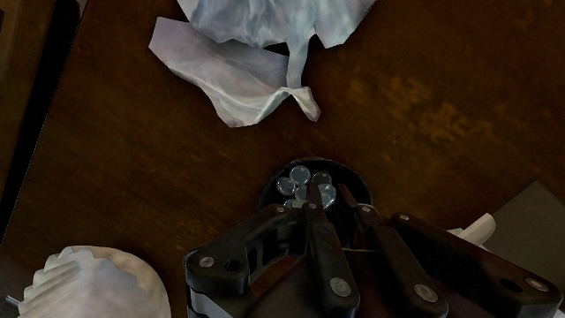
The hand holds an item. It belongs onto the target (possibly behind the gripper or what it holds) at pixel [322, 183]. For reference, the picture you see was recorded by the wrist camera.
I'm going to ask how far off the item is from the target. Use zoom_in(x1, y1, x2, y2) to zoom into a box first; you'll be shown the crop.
zoom_in(280, 140, 380, 240)
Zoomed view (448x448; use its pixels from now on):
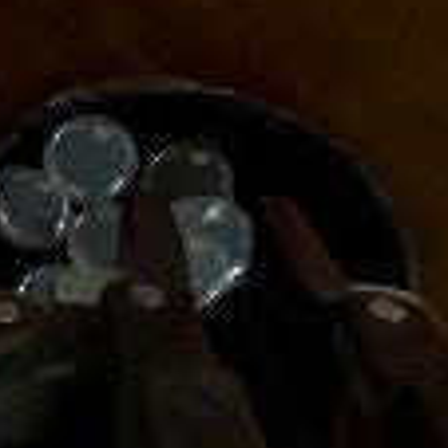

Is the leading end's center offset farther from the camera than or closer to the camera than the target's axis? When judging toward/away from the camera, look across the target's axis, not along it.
Closer

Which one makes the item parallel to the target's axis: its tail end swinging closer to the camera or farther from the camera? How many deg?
Closer, 5°

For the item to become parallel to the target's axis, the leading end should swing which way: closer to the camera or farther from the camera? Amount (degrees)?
Farther, 5°

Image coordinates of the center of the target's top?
(190, 196)

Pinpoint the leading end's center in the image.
(198, 236)

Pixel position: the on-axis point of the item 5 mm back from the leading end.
(202, 251)

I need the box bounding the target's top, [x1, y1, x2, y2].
[161, 170, 219, 222]

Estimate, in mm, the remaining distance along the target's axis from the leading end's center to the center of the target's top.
22.7 mm

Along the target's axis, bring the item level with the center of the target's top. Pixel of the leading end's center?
(183, 187)

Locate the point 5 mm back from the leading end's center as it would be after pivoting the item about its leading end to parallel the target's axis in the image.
(202, 249)

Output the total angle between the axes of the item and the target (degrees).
5°

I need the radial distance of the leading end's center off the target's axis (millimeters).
2.4 mm
